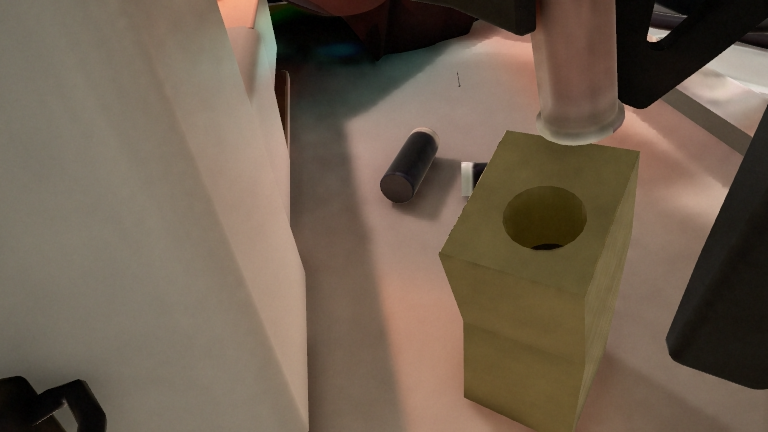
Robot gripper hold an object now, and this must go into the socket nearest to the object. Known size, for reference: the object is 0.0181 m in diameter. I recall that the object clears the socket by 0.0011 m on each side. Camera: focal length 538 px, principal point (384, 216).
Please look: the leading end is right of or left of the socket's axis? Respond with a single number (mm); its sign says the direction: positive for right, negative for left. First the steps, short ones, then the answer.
Leading end at (579, 122), socket at (543, 216)
Gap along the axis ≈ 24.9 mm
Pushed straight in, it lands at (580, 194)
Its miss has a component of 38.4 px right
Scale that way ≈ 4.17 px/mm
Offset = 38.4 / 4.17 = 9.2 mm
Answer: +9.2

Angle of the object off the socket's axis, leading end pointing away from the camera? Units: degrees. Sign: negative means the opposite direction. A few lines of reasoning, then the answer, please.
If it were straight, the object would be seen about 47° from end-on
It's seen about 56° from end-on
Its back end leans 56 - 47 = 9° farther from the camera, so its leading end points closer to the camera
Answer: -9

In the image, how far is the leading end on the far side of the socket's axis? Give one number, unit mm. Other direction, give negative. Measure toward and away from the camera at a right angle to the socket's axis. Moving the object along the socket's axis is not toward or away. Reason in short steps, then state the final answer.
Leading end at (579, 122), socket at (543, 216)
Gap along the axis ≈ 24.9 mm
Pushed straight in, it lands at (580, 194)
Its miss has a component of 20.2 px farther from the camera
Scale that way ≈ 3.09 px/mm
Offset = 20.2 / 3.09 = 6.5 mm
Answer: +6.5

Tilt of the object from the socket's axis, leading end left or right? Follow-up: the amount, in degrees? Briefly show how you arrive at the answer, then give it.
Leading end at (579, 122)
20 mm back along its center line: (572, 37)
If it were straight, that would be at (578, 45)
The difference has a component of 4.6 px left
At about 5.52 px/mm, that's 4.6 / 5.52 = 0.8 mm
Its back end leans asin(0.8 / 20) = 2° that way, so its leading end points right
Answer: 2° right
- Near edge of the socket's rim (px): (544, 250)
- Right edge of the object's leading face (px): (625, 115)
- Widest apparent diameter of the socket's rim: 84 px
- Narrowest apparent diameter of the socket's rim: 64 px
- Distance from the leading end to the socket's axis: 11.3 mm
